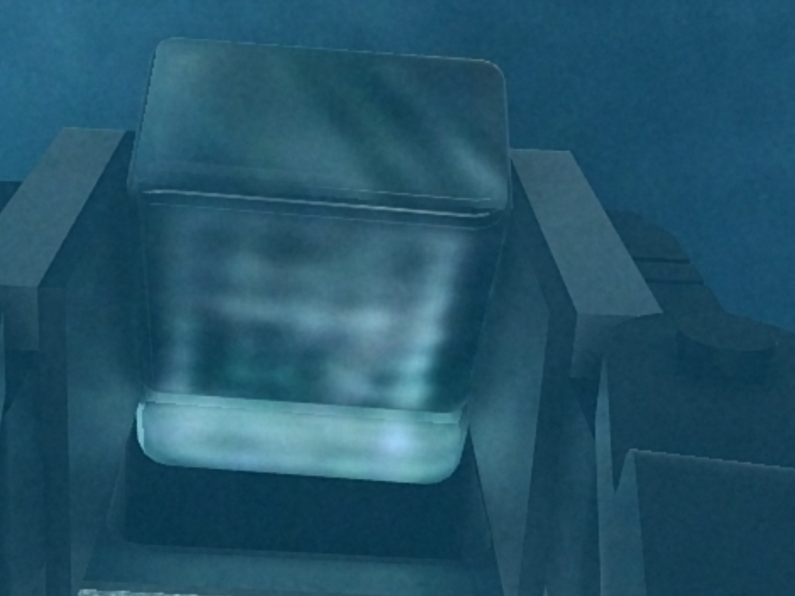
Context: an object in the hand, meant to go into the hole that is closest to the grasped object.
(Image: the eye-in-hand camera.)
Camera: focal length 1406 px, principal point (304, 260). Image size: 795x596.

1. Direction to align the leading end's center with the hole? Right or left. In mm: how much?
0 mm

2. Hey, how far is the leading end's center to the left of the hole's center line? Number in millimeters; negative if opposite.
0

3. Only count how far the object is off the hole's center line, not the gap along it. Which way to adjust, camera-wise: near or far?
Near.

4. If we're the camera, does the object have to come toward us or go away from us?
toward us

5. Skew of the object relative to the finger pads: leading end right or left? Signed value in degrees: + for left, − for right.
1.4

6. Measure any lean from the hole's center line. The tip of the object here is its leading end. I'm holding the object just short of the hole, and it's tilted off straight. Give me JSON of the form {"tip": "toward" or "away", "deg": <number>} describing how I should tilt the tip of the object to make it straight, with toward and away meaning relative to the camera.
{"tip": "toward", "deg": 28.6}

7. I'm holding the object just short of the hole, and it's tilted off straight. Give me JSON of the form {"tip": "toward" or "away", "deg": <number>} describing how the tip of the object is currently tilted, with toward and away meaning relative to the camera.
{"tip": "away", "deg": 28.6}

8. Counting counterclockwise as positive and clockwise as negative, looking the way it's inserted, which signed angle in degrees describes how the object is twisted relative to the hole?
-1.6°

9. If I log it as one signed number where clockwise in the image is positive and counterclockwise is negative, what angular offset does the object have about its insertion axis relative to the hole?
1.6°

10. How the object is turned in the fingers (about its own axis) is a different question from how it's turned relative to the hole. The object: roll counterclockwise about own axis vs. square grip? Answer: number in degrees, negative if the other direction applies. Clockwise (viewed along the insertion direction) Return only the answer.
-0.6
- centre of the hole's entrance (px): (299, 486)
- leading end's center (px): (301, 407)
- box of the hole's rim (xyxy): [100, 421, 497, 562]
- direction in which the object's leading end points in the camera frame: [-0.05, 0.65, 0.76]
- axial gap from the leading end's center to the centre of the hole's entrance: 6 mm
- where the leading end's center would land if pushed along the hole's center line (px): (297, 463)
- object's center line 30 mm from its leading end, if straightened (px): (322, 81)
